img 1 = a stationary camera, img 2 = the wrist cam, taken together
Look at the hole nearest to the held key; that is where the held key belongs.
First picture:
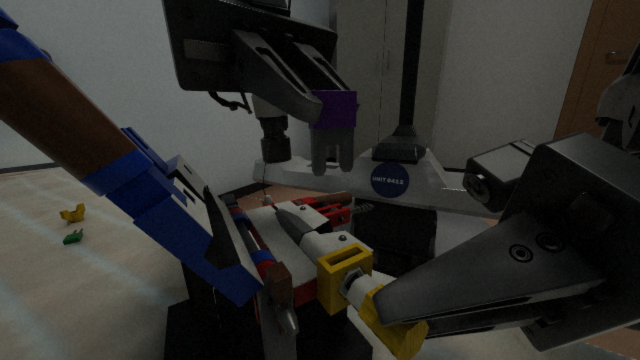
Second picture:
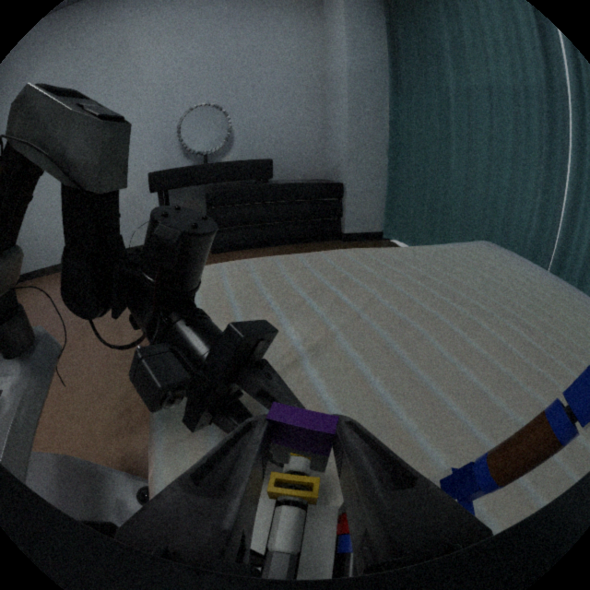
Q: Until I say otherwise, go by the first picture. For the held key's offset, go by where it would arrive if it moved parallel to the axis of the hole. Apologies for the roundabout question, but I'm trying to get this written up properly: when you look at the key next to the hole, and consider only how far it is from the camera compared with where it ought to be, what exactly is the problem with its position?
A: It's too far from the camera
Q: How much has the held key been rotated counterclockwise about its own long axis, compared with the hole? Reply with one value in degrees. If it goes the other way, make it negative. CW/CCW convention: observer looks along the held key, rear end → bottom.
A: -8
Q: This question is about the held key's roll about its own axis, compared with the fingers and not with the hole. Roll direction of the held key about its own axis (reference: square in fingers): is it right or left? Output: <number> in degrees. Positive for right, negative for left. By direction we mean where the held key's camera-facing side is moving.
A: -15
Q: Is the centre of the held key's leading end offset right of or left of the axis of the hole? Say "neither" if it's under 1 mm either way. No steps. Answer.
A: left
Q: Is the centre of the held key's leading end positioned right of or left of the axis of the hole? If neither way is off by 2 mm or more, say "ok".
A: left
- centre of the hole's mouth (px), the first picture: x=344, y=255
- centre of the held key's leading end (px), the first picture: x=333, y=173
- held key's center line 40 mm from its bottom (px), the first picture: x=332, y=96
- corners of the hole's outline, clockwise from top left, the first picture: x=324, y=260, x=356, y=246, x=363, y=251, x=330, y=266
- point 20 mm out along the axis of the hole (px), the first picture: x=345, y=226
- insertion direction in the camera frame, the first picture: [0.02, 0.96, 0.28]
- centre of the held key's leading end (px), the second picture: x=299, y=465
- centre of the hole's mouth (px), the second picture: x=293, y=485
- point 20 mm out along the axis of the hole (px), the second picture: x=293, y=474
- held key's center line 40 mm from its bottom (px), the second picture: x=302, y=421
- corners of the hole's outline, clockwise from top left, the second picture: x=275, y=478, x=314, y=483, x=312, y=491, x=273, y=486
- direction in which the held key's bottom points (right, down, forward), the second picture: [-0.01, 0.88, 0.48]
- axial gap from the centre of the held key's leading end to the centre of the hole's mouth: 50.5 mm
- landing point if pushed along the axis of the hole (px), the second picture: x=298, y=495
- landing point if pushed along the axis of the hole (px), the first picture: x=333, y=252
